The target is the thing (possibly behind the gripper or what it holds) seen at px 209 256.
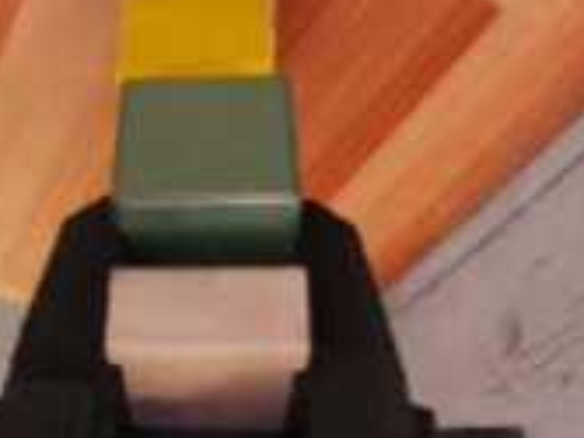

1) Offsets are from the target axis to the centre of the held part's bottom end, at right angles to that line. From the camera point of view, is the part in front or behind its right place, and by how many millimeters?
Behind, 4.7 mm
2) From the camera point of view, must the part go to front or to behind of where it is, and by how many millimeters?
To front, 4.7 mm
